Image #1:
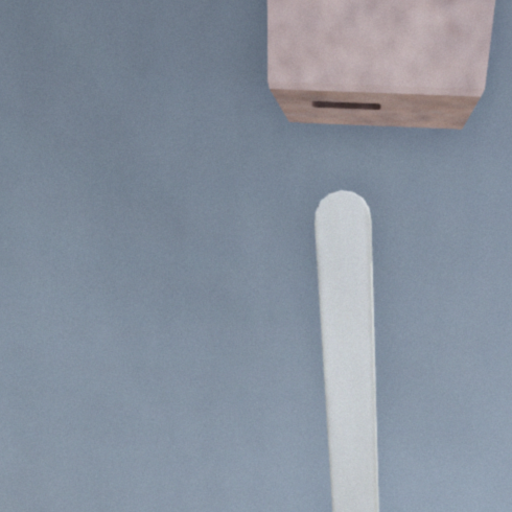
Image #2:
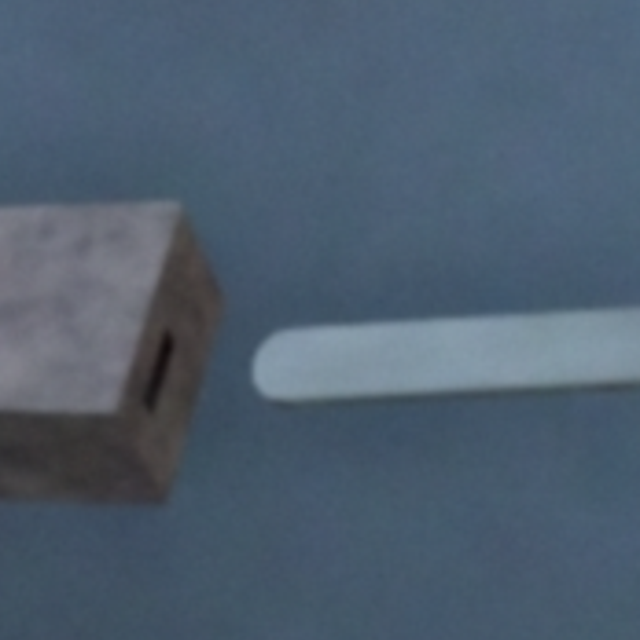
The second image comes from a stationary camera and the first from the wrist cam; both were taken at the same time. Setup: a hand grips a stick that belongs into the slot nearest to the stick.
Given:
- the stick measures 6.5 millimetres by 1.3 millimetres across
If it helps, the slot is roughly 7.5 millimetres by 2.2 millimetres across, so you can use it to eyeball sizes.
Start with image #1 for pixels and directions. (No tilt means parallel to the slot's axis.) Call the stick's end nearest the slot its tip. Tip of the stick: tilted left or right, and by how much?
Left by 5°
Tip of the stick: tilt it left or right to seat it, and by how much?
Right by 5°
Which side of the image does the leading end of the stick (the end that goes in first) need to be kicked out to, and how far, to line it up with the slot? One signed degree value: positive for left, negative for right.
-5°
